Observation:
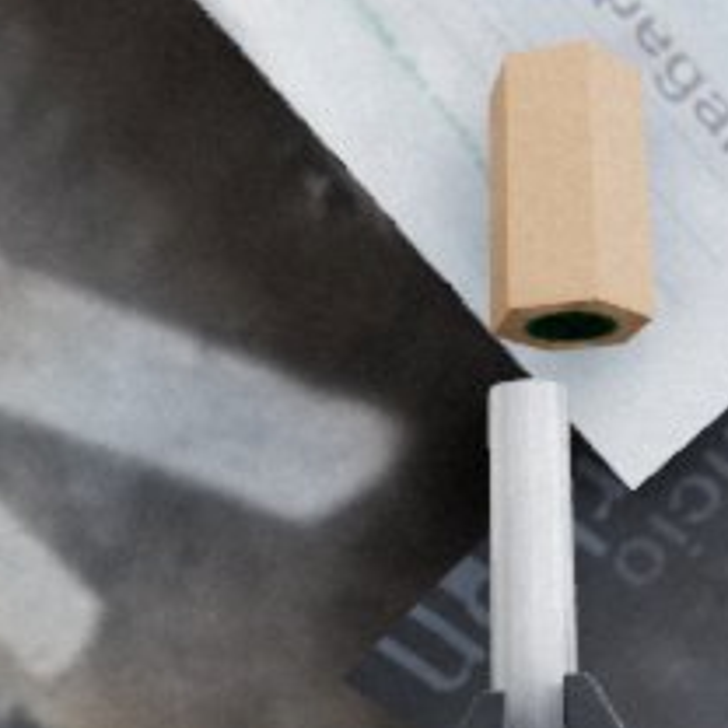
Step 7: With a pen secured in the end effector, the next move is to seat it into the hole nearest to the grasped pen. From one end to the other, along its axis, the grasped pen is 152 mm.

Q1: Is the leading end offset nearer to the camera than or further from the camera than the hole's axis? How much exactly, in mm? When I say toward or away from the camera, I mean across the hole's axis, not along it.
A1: further, 1.9 mm

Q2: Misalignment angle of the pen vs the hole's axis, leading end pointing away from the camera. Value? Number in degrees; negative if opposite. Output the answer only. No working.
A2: 0
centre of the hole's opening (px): (571, 327)
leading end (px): (528, 390)
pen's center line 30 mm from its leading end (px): (533, 630)
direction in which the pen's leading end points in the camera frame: [-0.02, -0.96, 0.27]
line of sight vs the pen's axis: 75°

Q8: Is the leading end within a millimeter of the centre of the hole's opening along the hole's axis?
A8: no
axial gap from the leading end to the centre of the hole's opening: 7.8 mm
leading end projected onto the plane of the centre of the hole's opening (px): (527, 333)
